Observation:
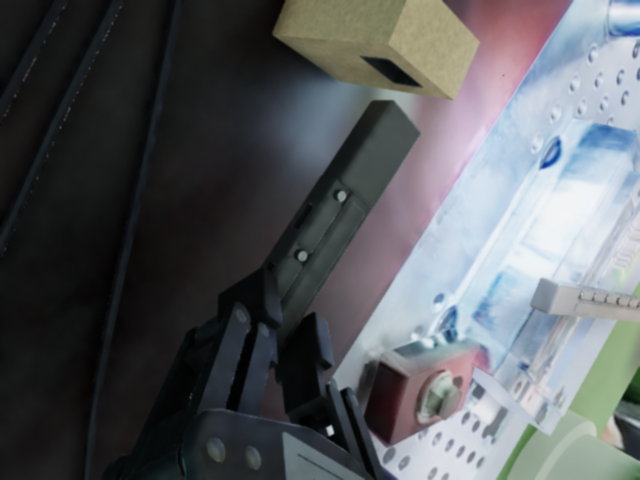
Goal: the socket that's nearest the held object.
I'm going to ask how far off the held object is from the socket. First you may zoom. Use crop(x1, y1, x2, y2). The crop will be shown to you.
crop(260, 0, 570, 310)
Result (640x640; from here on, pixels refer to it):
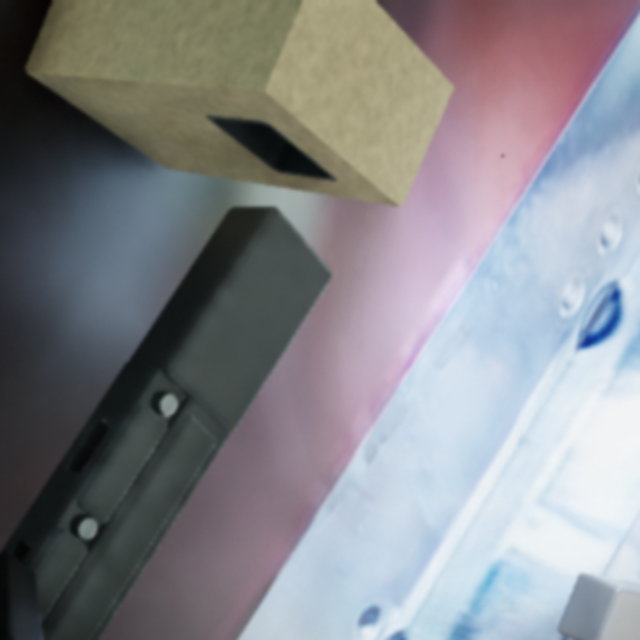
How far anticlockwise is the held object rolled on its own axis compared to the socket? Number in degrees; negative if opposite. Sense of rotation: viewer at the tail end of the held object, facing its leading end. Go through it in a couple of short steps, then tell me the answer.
Across its leading end, its midline runs from (253, 202) to (314, 272)
Matched to the socket, that would run from (259, 203) to (307, 271)
So it's rolled about 10° anticlockwise
So: 10
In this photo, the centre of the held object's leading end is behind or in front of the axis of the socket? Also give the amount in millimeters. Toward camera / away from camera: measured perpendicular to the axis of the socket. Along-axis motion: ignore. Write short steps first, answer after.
Leading end at (284, 238), socket at (272, 148)
Gap along the axis ≈ 11.4 mm
Pushed straight in, it lands at (311, 174)
Its miss has a component of 8.3 px away from the viewer
Scale that way ≈ 1.68 px/mm
Offset = 8.3 / 1.68 = 4.9 mm
So: 4.9 mm behind
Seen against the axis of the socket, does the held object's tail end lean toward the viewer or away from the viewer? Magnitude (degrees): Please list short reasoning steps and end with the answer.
If it were straight, the held object would be seen about 78° from end-on
It's seen about 66° from end-on
Its tail end leans 78 - 66 = 12° toward the viewer, so its leading end points away from the viewer
So: 12° toward
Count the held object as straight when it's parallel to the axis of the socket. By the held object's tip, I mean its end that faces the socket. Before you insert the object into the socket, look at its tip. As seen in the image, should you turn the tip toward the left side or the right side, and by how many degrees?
The left side, 10 degrees
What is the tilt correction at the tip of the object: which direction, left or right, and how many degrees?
Left, 10°
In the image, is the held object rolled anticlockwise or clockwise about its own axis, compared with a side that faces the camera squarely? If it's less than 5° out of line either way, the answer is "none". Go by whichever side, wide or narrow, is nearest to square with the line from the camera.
clockwise
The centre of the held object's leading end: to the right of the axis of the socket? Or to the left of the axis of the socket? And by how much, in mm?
7.6 mm right
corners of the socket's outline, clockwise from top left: (210, 118), (267, 124), (333, 178), (276, 170)
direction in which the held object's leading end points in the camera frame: [0.54, -0.83, 0.14]
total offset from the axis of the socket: 9.1 mm
